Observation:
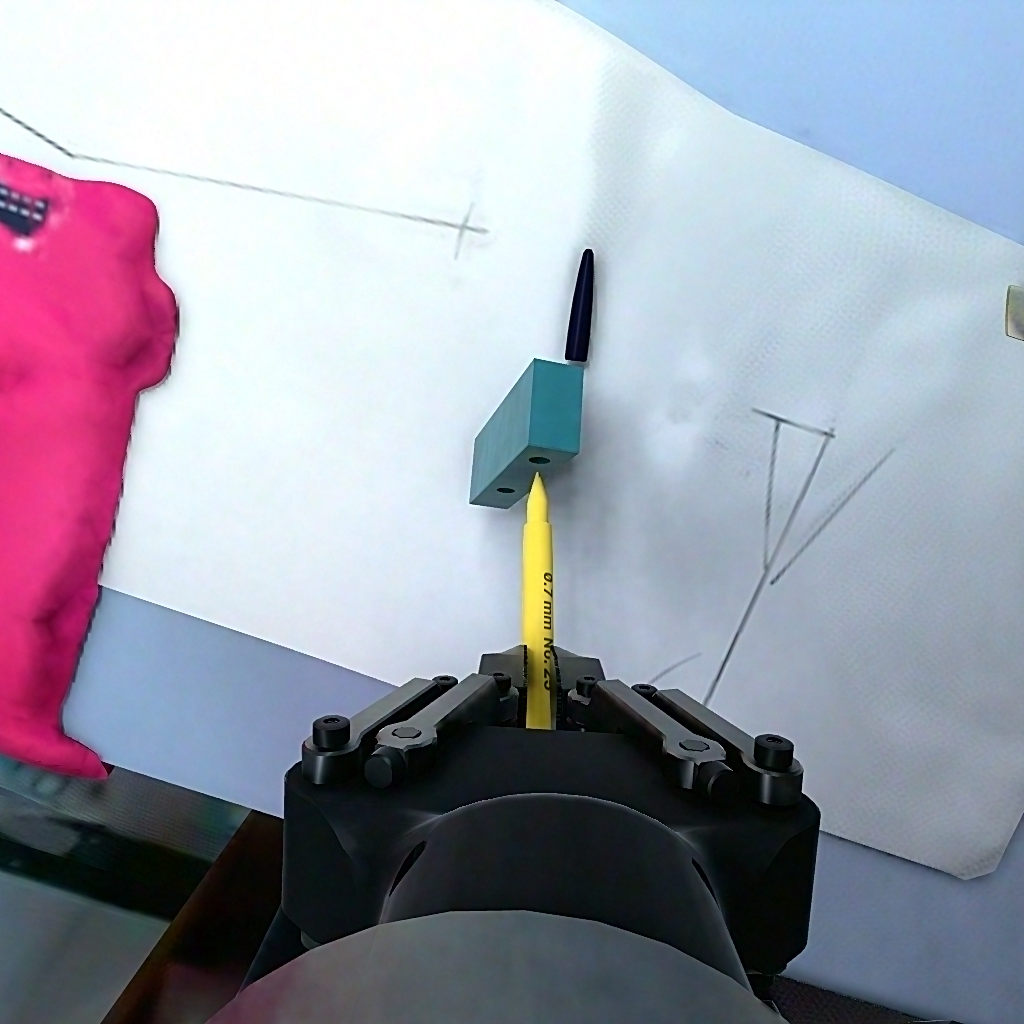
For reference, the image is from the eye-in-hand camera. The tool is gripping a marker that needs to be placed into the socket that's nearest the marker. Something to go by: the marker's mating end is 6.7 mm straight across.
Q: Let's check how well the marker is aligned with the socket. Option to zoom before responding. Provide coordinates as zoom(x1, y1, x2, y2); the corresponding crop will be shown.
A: zoom(480, 440, 590, 550)
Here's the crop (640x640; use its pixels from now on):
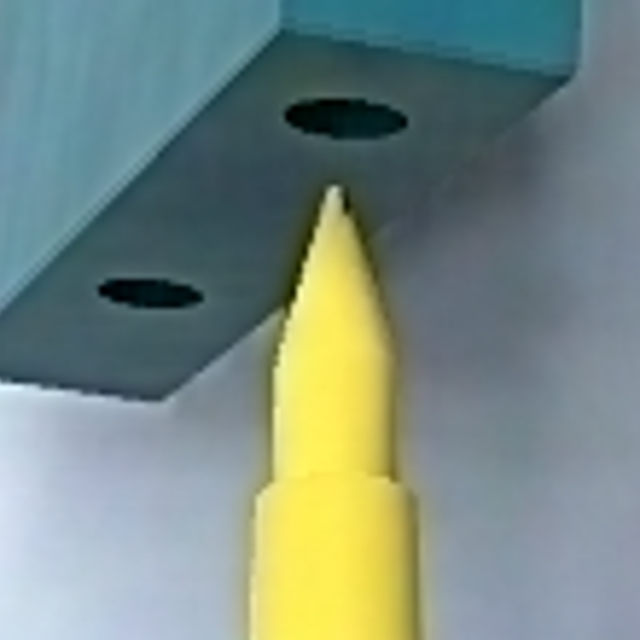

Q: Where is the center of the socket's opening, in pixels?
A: (345, 119)

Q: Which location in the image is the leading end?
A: (336, 184)

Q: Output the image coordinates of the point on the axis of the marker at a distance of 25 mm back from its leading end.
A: (336, 548)

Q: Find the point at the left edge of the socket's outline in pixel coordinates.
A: (283, 115)

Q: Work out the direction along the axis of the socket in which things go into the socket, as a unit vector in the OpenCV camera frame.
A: [0.07, -0.97, 0.24]

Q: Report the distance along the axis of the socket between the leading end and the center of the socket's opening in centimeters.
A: 0.2 cm

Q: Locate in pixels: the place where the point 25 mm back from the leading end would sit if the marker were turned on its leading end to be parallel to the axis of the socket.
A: (310, 568)

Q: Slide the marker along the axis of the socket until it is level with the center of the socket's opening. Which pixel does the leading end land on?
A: (339, 148)

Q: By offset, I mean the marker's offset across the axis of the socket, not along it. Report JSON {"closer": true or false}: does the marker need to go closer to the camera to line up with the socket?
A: {"closer": true}

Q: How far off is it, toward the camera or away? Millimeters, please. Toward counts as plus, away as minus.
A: -6 mm

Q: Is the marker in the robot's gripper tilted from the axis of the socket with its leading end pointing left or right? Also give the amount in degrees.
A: Left, 3°

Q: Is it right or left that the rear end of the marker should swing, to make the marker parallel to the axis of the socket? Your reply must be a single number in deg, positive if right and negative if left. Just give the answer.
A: -3

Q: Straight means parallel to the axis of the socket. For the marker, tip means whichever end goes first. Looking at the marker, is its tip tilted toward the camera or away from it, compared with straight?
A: away

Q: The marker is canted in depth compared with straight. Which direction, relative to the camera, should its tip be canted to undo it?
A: Toward the camera
